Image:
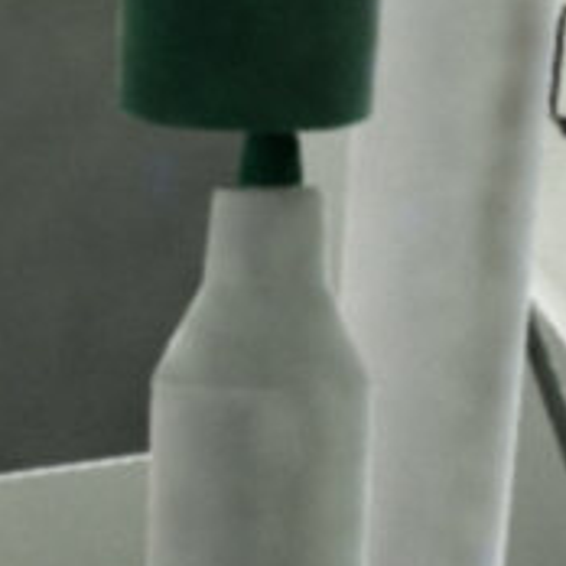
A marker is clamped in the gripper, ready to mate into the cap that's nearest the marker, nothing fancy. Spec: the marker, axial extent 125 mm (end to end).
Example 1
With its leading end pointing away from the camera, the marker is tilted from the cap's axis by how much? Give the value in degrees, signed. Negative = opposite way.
8
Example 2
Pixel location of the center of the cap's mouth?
x=243, y=113
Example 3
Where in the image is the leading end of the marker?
x=271, y=121
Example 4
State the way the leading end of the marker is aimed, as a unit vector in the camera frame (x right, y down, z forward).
[0.00, -0.98, -0.22]
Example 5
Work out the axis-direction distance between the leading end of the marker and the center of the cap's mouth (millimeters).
0.5 mm
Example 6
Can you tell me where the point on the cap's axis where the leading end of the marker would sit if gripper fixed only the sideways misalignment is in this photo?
x=243, y=121
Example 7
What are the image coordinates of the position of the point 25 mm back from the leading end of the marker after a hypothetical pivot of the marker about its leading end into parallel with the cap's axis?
x=253, y=504
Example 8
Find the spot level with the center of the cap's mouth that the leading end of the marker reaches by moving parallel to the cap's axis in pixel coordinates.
x=272, y=113
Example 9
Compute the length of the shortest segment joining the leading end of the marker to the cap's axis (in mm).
1.8 mm
